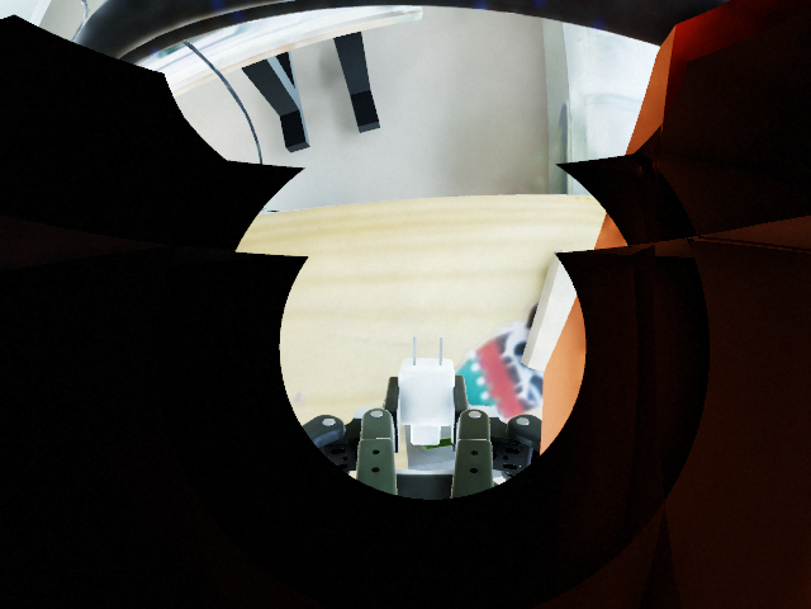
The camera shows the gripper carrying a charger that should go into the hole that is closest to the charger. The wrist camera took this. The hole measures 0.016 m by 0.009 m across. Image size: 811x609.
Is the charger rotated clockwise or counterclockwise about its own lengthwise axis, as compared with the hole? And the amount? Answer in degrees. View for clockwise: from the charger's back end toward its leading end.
Clockwise, 7°
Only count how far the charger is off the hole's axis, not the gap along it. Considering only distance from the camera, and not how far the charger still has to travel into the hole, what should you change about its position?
Move it farther from the camera
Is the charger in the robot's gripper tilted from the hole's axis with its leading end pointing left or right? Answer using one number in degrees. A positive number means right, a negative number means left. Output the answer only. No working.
-8
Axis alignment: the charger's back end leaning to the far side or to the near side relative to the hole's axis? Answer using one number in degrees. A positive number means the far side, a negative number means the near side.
-1
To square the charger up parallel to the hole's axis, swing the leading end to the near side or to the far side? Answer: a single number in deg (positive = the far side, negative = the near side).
-1
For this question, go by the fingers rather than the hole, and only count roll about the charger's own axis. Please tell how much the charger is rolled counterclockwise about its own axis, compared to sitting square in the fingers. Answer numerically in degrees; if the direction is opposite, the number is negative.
-1
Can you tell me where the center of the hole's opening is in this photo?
[438, 443]
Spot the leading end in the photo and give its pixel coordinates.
[425, 442]
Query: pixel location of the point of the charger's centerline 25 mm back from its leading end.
[426, 398]
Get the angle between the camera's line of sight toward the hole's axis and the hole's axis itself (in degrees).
62°
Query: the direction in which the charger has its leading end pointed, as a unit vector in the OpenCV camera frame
[-0.01, 0.99, 0.12]
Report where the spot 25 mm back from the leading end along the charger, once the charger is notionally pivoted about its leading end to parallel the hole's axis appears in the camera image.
[419, 398]
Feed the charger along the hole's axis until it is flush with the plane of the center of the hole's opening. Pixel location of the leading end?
[426, 450]
